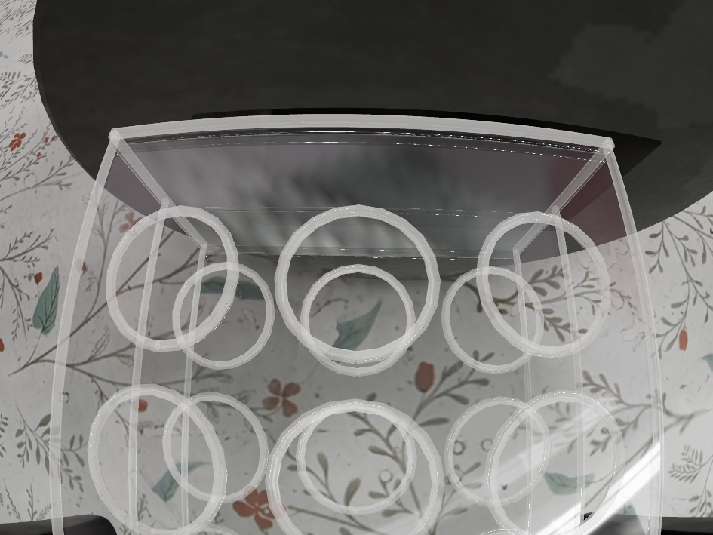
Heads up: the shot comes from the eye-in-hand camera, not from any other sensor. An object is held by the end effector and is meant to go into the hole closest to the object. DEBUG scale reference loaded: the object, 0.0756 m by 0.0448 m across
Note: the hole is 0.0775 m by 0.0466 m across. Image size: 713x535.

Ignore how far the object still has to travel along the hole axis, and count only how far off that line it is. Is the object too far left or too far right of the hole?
left
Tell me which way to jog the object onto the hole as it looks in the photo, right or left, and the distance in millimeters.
Right, 12.9 millimeters
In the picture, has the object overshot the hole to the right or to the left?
It has overshot to the left.
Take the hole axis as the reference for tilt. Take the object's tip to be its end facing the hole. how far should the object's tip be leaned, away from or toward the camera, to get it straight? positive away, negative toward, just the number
-4.6°
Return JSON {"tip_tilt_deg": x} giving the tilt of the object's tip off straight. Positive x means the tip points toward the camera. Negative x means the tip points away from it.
{"tip_tilt_deg": -4.6}
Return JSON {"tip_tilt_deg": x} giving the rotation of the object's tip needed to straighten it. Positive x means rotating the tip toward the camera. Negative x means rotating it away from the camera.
{"tip_tilt_deg": 4.6}
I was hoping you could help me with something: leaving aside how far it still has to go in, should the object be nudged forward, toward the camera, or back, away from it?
back
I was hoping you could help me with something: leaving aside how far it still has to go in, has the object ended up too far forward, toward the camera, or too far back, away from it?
forward
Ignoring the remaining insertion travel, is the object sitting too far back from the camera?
No.
